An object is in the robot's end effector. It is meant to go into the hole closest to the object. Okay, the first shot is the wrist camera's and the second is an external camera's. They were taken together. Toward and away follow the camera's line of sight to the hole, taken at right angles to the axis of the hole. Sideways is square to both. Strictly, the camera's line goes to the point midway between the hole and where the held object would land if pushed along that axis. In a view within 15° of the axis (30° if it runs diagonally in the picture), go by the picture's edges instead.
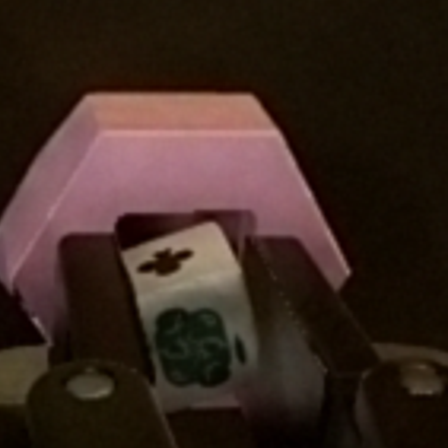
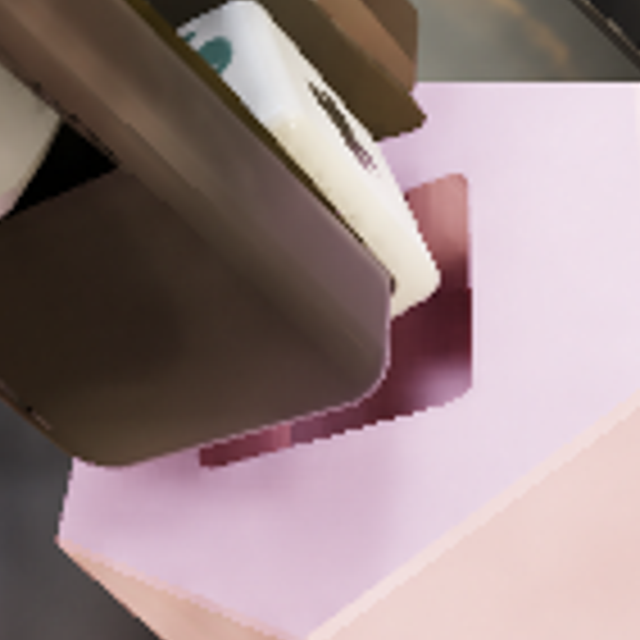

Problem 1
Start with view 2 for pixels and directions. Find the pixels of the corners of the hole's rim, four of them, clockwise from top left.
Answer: (222, 258), (475, 164), (472, 396), (189, 475)
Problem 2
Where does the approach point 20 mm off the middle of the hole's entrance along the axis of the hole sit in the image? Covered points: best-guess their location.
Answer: (142, 105)
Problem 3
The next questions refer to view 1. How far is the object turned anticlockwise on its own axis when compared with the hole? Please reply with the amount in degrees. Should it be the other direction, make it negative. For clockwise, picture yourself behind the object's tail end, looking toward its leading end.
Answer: 18
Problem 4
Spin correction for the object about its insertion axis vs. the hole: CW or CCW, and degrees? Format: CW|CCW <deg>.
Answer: CW 18
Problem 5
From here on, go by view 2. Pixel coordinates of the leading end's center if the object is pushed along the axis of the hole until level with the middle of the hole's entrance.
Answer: (319, 303)
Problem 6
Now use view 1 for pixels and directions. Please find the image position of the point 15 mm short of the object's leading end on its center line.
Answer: (189, 345)
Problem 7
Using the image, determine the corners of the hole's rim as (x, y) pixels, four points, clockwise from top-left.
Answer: (115, 210), (257, 209), (246, 341), (110, 343)
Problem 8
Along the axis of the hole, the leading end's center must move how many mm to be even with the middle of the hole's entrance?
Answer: 2 mm
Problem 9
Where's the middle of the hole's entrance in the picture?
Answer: (183, 277)
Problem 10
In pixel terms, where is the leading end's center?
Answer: (171, 291)
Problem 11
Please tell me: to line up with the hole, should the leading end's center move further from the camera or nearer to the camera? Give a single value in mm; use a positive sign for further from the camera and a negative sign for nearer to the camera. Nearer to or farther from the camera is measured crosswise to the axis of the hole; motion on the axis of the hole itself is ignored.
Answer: 0
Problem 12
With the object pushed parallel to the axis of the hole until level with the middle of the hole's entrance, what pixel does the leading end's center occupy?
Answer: (169, 285)
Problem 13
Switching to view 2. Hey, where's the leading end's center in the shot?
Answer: (302, 283)
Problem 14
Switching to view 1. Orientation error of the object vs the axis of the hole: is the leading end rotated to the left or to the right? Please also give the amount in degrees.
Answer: 0°
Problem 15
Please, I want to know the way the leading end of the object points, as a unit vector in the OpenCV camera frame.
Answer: [-0.01, -0.36, 0.93]
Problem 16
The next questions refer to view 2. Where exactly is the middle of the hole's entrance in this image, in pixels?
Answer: (332, 319)
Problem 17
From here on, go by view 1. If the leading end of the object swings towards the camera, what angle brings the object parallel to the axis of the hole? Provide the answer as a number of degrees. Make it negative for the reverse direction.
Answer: -1
